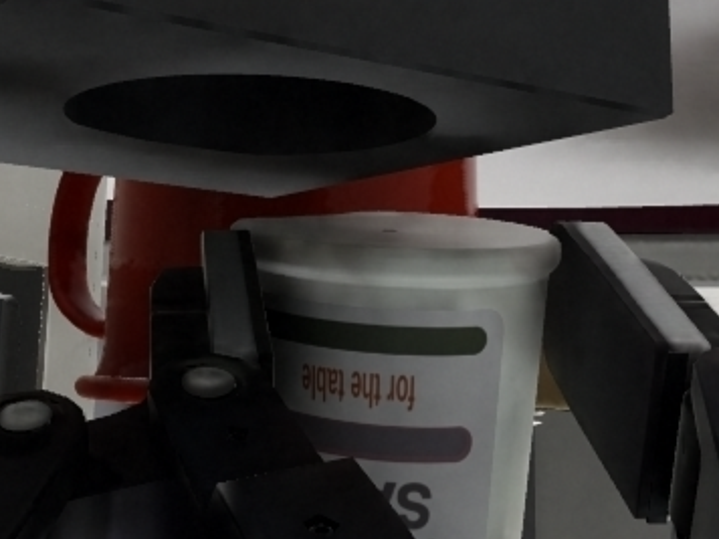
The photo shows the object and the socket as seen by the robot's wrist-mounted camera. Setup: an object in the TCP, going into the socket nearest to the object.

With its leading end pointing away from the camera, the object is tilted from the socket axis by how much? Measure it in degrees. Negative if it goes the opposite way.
-15
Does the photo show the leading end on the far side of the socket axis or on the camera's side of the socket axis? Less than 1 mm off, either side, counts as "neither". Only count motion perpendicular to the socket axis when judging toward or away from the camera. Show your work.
Leading end at (391, 225), socket at (247, 120)
Gap along the axis ≈ 9.2 mm
Pushed straight in, it lands at (391, 159)
Its miss has a component of 36.4 px away from the camera
Scale that way ≈ 1.5 px/mm
Offset = 36.4 / 1.5 = 24.3 mm
=> far side
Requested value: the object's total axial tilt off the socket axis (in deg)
15
